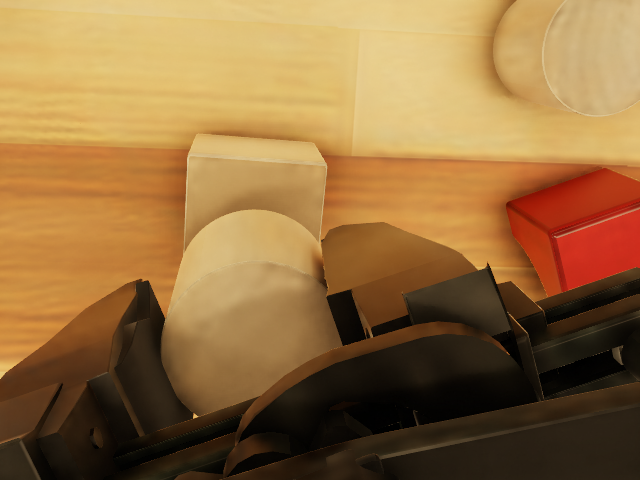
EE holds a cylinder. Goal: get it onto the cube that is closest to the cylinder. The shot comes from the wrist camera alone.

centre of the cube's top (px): (253, 225)
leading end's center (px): (254, 281)
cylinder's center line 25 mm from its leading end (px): (256, 337)
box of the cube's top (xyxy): [181, 152, 328, 291]
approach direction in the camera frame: [-0.11, -0.29, 0.95]
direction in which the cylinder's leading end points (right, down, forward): [-0.10, -0.30, 0.95]
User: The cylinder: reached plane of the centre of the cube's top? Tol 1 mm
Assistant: no
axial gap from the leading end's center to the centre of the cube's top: 19.5 mm
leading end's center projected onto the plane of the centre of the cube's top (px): (253, 250)
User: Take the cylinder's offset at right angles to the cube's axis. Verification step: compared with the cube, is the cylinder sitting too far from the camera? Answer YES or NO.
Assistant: YES
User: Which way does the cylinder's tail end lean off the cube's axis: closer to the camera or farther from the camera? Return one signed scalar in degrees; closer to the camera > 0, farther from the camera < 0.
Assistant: -0.4
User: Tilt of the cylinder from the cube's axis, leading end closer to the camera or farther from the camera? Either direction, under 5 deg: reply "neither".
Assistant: neither
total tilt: 0.5 deg
